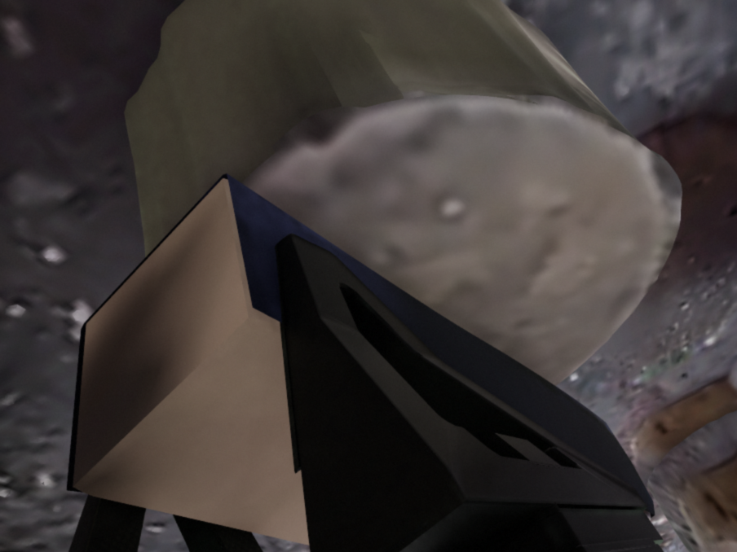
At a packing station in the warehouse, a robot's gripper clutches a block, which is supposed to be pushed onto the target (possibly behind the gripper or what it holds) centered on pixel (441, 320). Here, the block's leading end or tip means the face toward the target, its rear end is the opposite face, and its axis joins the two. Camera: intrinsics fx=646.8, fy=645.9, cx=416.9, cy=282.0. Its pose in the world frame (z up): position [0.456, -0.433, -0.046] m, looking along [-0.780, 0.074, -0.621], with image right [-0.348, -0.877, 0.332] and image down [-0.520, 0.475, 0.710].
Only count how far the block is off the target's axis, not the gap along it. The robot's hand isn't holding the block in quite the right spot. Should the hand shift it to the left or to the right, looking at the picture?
It should shift it to the right.

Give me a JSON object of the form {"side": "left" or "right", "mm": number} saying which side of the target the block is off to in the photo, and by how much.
{"side": "left", "mm": 17.0}

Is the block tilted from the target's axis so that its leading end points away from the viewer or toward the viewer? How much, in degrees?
7 deg away

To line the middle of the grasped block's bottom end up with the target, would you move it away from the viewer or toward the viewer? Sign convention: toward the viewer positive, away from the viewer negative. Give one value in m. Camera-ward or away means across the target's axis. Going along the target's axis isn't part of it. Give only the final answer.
0.0032

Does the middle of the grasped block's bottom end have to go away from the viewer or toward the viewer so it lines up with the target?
Toward

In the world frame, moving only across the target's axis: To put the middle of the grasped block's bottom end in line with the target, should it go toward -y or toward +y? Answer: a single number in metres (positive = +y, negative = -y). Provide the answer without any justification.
-0.0172

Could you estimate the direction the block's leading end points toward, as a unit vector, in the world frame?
[-0.12, 0.02, -0.99]

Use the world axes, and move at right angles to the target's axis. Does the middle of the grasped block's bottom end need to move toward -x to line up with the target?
No

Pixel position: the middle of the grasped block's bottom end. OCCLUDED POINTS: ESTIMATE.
(411, 382)

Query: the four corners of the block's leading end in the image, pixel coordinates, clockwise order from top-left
(230, 163), (604, 418), (502, 493), (82, 321)

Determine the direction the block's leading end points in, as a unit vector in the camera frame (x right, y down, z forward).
[-0.31, -0.63, 0.71]

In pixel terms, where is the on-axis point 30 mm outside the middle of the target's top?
(477, 395)

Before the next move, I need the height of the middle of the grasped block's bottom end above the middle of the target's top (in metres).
0.0150

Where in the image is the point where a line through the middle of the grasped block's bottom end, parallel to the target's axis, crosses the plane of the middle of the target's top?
(397, 346)
